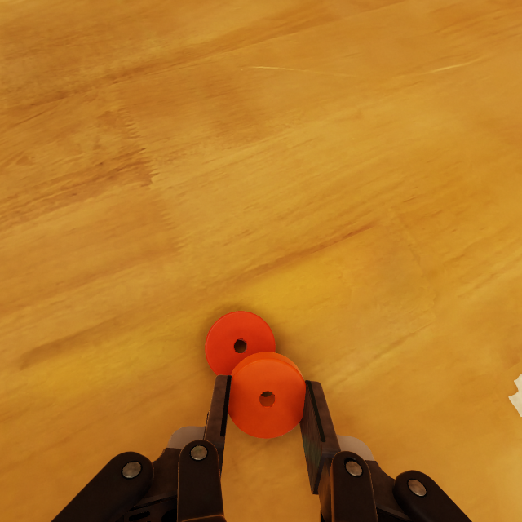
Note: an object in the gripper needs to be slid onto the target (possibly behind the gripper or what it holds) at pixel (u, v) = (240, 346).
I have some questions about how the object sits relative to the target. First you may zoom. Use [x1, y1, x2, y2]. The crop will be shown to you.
[100, 212, 410, 522]
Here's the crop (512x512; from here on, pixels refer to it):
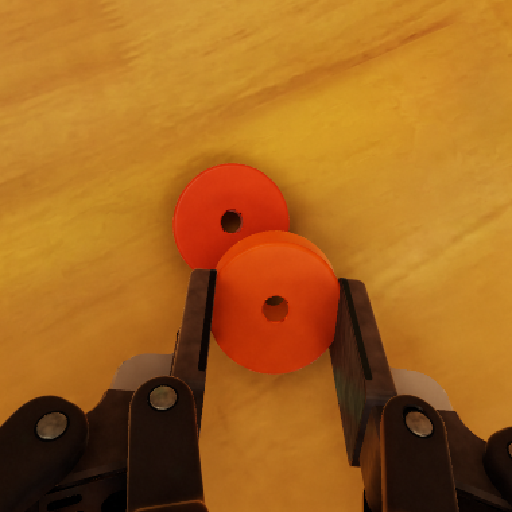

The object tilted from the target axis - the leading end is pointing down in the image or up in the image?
Up

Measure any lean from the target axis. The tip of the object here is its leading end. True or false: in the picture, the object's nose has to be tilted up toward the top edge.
False

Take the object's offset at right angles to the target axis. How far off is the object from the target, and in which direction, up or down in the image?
20 mm down

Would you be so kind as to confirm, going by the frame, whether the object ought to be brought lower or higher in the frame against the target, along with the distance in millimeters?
Higher, 20 mm

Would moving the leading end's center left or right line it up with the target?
Left

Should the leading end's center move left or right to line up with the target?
Left

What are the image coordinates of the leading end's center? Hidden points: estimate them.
[273, 292]

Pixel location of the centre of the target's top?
[232, 221]

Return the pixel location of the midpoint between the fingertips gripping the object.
[273, 298]

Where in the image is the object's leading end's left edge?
[209, 291]

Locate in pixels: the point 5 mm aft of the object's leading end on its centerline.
[274, 301]

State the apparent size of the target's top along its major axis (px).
122 px

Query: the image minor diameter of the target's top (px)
116 px

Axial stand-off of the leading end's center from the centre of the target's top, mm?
Can't tell exactly from nearly end-on: about 0 to 16 mm. A look from the side would settle it.

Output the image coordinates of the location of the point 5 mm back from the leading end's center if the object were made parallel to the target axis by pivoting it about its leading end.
[276, 295]

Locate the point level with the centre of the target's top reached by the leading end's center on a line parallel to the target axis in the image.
[268, 288]

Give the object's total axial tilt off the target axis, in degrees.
19.2°
